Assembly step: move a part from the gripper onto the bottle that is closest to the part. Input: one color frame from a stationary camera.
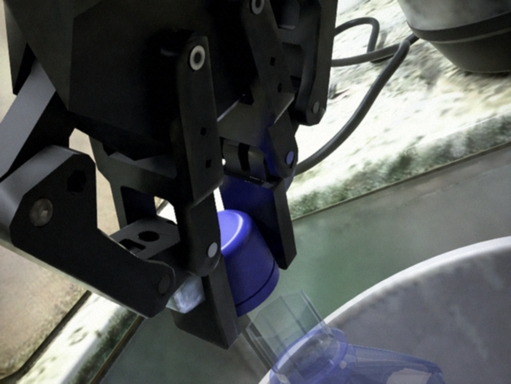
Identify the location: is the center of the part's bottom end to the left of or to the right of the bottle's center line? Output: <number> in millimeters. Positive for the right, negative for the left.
-6.4

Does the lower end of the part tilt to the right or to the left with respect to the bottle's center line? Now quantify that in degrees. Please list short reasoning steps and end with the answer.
Lower end at [235, 287]
10 mm back along its center line: [223, 264]
If it were straight, that would be at [219, 264]
The difference has a component of 2.6 px to the right
At about 3.06 px/mm, that's 2.6 / 3.06 = 0.8 mm
Its top leans asin(0.8 / 10) = 5° that way, so its lower end points to the left
Answer: Left, 5°

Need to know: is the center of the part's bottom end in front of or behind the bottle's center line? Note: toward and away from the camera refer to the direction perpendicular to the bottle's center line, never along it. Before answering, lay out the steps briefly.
Lower end at [235, 287], bottle at [277, 314]
Gap along the axis ≈ 19.7 mm
Pushed straight on, it lands at [266, 331]
Its miss has a component of 7.1 px toward the viewer
Scale that way ≈ 1.31 px/mm
Offset = 7.1 / 1.31 = 5.4 mm
Answer: In front

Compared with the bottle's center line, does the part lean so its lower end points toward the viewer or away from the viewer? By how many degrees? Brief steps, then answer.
If it were straight, the part would be seen about 67° from end-on
It's seen about 56° from end-on
Its top leans 67 - 56 = 11° toward the viewer, so its lower end points away from the viewer
Answer: Away, 11°
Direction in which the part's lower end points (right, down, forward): [0.39, 0.79, 0.47]
